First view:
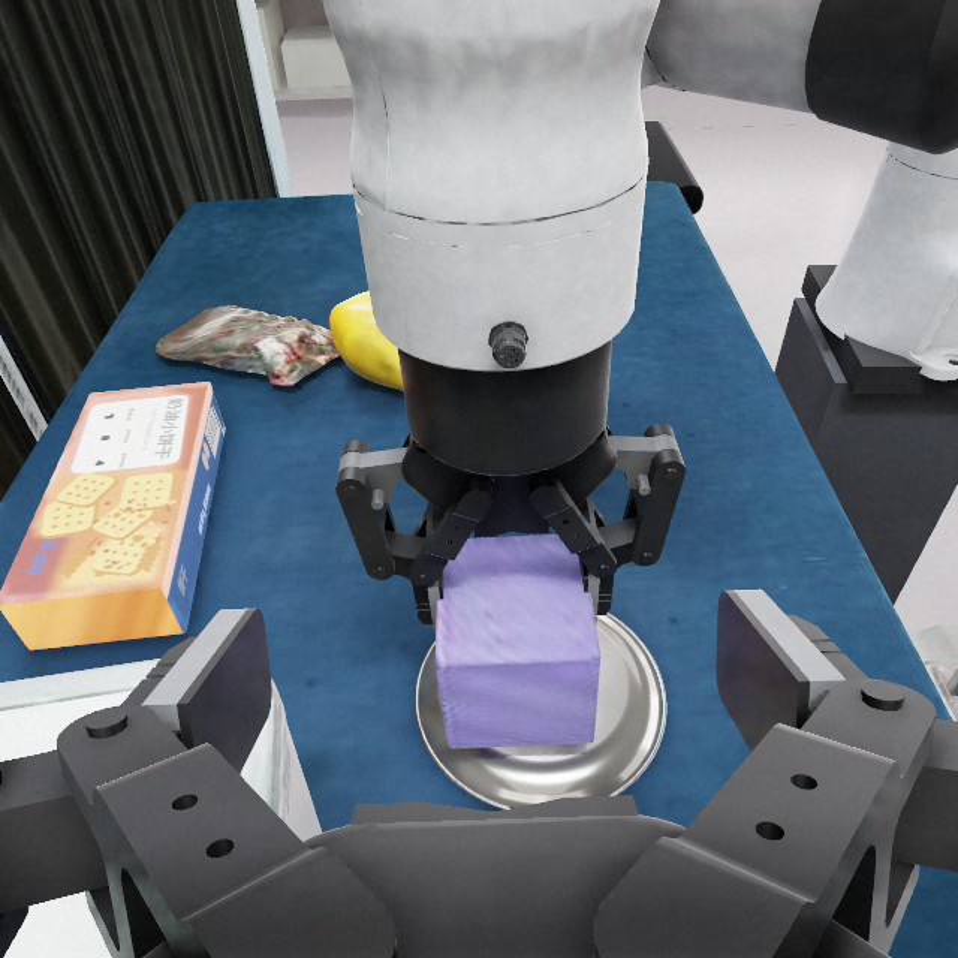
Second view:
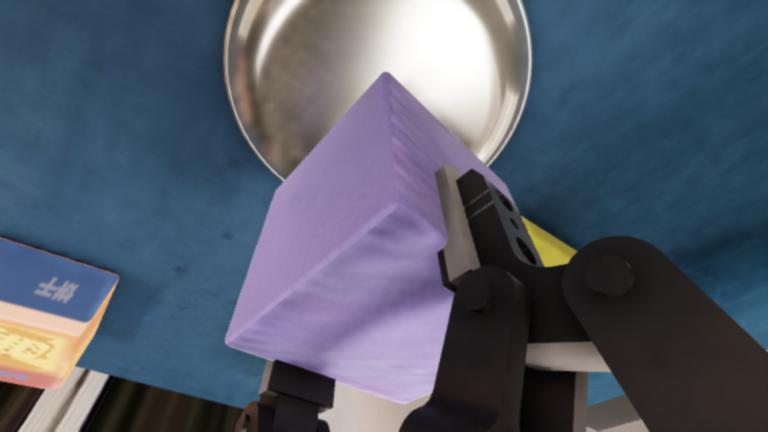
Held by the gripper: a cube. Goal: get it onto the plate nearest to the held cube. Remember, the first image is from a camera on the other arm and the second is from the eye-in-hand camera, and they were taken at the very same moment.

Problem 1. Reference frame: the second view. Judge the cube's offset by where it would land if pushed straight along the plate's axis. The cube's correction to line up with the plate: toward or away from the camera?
Toward
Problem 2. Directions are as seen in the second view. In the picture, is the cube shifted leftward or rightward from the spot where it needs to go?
It's shifted rightward.
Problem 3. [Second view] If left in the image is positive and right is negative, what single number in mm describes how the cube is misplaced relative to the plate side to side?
-1.6 mm
